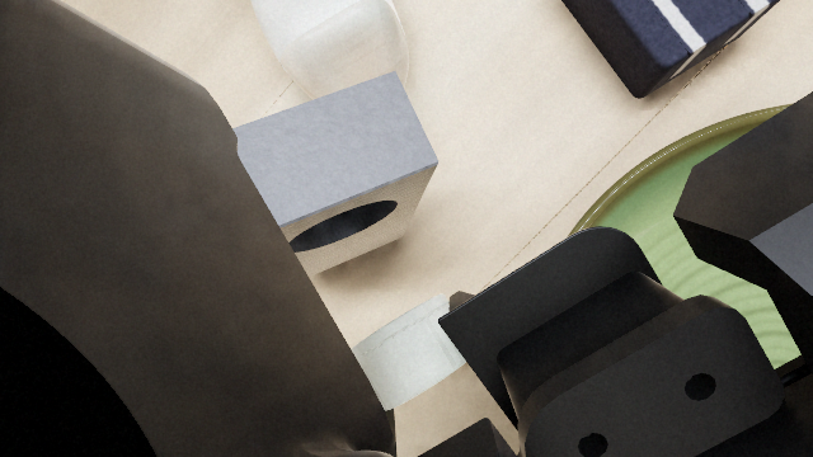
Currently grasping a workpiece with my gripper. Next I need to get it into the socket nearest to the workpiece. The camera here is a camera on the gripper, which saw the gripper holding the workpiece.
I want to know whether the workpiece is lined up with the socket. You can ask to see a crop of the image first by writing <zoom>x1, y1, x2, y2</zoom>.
<zoom>180, 107, 530, 457</zoom>
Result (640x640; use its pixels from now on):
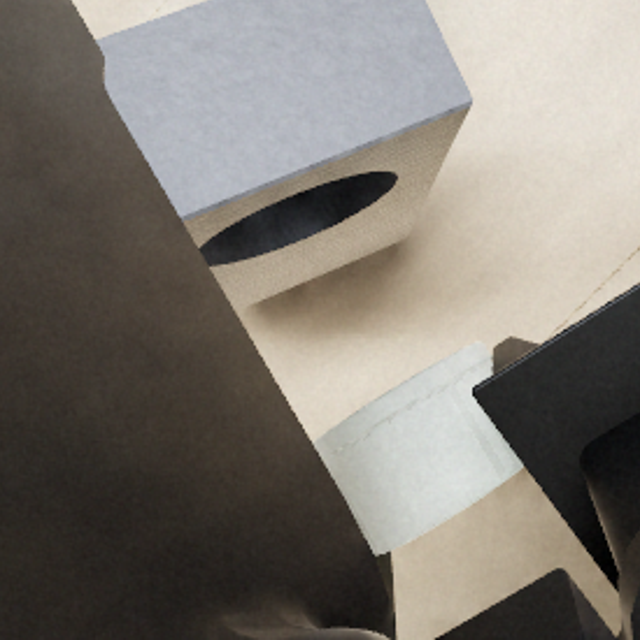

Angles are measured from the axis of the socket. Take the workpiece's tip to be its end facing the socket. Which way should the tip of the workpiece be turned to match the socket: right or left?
Right

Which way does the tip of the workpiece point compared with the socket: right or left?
Left

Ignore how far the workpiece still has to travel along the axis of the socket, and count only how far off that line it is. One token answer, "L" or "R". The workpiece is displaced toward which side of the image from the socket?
R

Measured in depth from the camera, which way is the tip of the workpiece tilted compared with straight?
Away from the camera

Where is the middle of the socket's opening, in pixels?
(298, 220)

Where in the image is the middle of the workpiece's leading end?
(396, 393)

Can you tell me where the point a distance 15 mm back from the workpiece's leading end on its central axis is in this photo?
(445, 477)

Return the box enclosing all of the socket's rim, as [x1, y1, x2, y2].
[192, 171, 397, 266]

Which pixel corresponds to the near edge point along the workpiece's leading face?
(393, 386)

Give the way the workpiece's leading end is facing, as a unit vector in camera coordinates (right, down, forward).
[-0.52, -0.82, 0.23]

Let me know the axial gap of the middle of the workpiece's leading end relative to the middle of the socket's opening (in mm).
33 mm

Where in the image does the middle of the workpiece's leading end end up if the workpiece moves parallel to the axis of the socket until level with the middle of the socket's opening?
(317, 211)

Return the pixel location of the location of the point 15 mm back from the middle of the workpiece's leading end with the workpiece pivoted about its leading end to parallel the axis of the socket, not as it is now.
(435, 481)

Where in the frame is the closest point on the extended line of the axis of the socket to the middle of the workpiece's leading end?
(376, 402)

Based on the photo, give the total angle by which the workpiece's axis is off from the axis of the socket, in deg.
9 degrees
